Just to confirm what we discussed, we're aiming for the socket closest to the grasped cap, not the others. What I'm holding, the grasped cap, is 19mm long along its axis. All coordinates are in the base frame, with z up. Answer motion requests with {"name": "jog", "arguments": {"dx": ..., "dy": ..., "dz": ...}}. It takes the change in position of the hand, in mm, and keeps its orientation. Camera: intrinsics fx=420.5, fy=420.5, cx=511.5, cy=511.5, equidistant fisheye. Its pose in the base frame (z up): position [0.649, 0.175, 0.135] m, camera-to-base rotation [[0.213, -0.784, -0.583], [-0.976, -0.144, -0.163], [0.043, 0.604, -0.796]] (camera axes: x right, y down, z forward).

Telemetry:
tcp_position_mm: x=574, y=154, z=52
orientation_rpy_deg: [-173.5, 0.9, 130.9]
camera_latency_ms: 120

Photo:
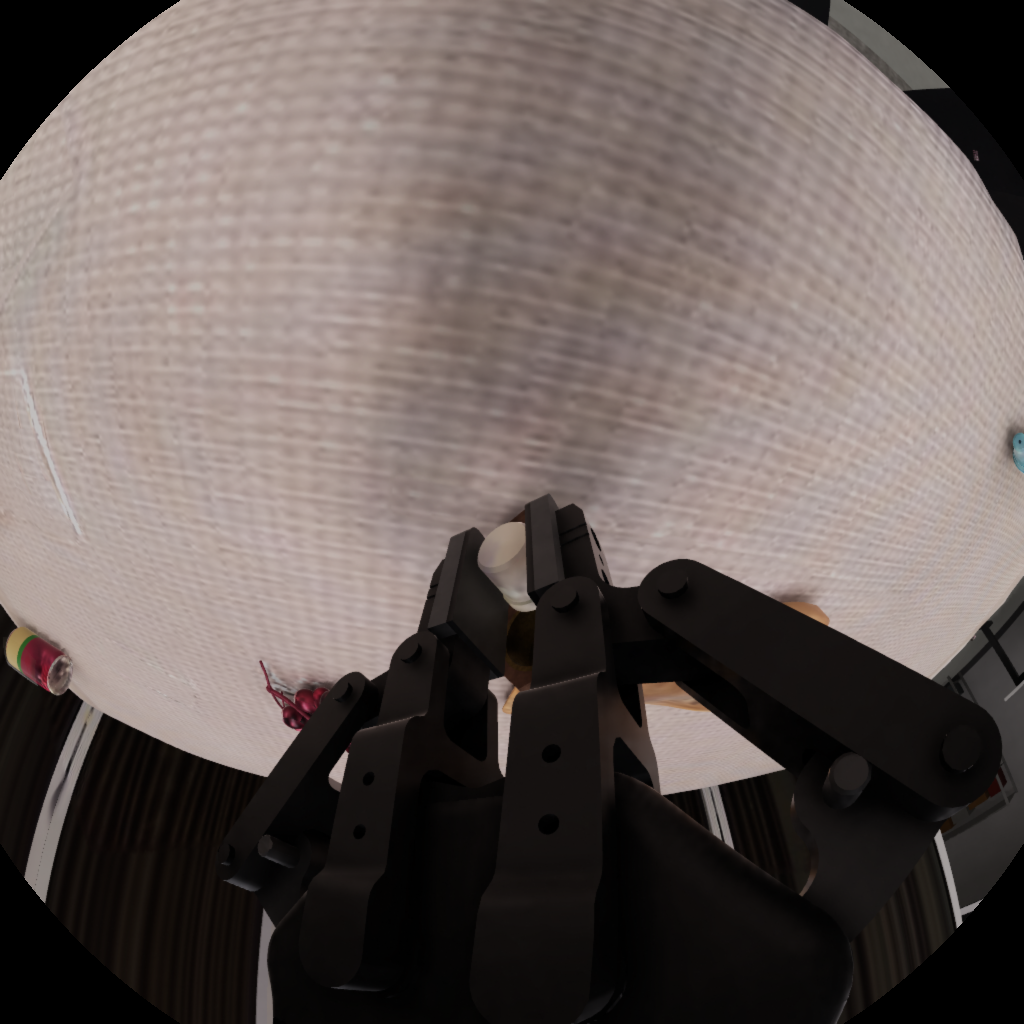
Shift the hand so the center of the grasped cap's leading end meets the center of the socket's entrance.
{"name": "jog", "arguments": {"dx": -15, "dy": -3, "dz": 5}}
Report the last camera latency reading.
120 ms
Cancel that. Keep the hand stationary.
{"name": "jog", "arguments": {"dx": 0, "dy": 0, "dz": 0}}
